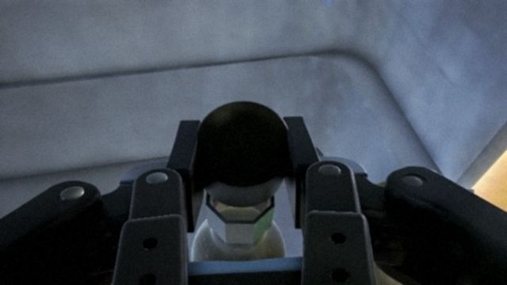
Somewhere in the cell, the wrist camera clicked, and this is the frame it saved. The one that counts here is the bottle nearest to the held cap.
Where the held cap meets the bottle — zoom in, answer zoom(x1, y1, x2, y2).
zoom(180, 110, 340, 270)
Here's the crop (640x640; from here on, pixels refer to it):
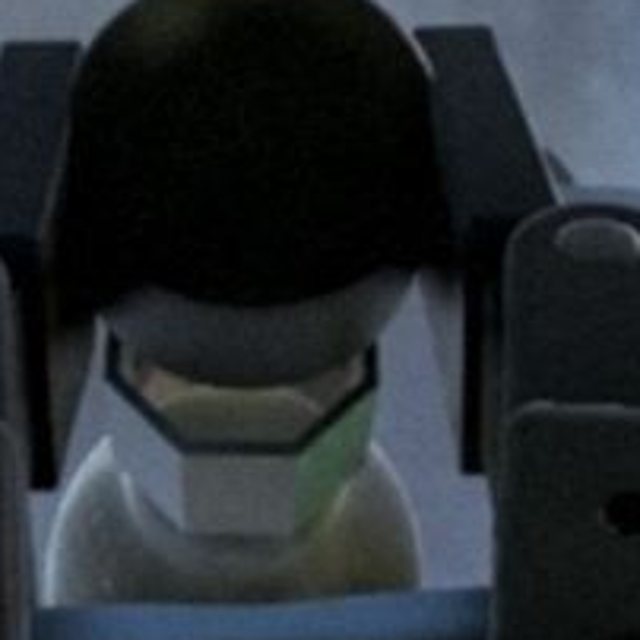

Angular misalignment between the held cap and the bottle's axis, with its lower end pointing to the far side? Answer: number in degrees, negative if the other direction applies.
7

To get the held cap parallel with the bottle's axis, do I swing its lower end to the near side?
Yes

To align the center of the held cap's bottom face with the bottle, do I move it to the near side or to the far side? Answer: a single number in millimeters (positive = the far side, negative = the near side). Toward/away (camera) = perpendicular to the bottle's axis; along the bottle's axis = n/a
-7.8

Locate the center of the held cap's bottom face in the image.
(249, 227)

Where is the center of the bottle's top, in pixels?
(243, 331)

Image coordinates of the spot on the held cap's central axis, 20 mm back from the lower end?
(251, 114)

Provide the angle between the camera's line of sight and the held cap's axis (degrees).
26 deg

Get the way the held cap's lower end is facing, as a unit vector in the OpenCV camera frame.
[-0.03, 0.49, 0.87]

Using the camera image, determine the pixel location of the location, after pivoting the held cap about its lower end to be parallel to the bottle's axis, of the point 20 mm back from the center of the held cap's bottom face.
(250, 87)

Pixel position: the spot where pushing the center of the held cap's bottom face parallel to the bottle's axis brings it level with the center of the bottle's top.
(248, 255)
